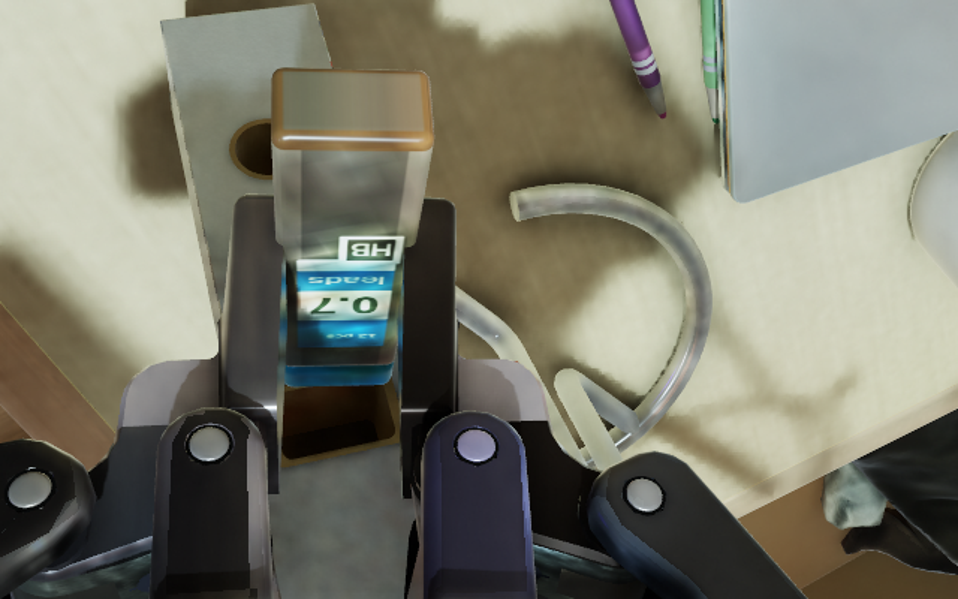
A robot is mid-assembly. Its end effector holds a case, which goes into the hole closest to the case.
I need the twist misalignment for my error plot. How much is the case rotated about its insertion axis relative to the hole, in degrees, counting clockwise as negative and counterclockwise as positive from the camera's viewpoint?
-11°
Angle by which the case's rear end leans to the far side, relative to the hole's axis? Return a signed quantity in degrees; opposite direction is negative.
-2
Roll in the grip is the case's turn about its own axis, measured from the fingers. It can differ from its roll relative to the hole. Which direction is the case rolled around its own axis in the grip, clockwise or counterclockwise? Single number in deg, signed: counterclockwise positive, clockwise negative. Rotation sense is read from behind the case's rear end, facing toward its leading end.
2
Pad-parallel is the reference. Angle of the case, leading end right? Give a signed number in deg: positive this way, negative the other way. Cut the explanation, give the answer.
-1
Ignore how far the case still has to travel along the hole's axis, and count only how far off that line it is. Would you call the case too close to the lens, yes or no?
No
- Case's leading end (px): [336, 360]
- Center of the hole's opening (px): [333, 415]
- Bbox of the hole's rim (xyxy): [269, 372, 397, 461]
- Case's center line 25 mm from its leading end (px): [340, 294]
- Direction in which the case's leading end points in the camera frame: [-0.14, 0.46, 0.88]
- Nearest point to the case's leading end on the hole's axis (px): [337, 368]
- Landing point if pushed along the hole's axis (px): [332, 408]
